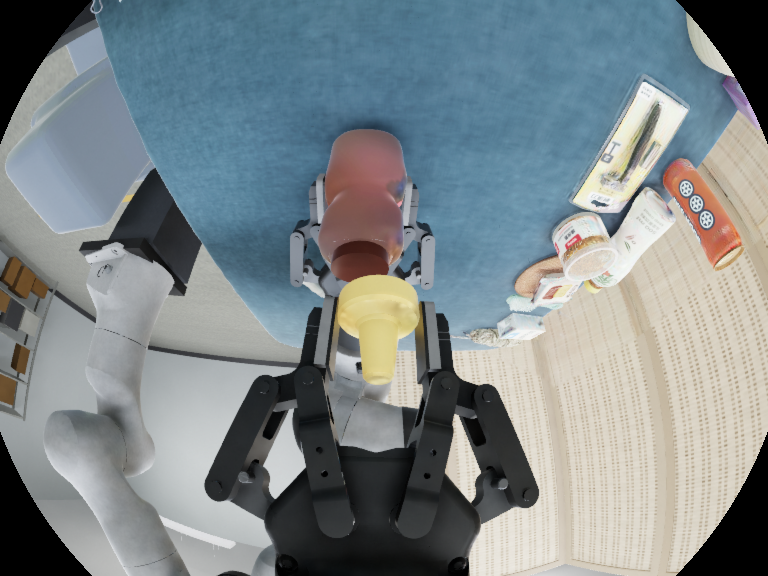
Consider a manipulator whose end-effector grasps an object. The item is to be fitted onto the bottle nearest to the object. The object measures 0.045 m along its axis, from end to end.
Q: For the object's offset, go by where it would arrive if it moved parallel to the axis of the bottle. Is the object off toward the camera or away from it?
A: toward
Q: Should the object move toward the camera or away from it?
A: away
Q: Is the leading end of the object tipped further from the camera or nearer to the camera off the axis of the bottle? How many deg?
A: 10 degrees further
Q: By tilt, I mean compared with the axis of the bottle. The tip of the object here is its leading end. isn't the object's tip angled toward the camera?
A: no
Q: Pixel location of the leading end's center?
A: [378, 300]
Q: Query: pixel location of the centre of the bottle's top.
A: [359, 269]
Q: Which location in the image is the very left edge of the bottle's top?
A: [330, 269]
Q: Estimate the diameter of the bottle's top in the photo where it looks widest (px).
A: 58
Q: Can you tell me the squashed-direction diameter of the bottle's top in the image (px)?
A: 31
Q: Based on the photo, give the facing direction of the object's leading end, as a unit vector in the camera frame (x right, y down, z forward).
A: [0.00, -0.78, 0.63]
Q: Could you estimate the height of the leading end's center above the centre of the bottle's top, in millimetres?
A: 29
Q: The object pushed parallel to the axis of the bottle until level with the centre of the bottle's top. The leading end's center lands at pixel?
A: [378, 256]
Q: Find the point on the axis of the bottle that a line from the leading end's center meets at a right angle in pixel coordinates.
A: [358, 311]
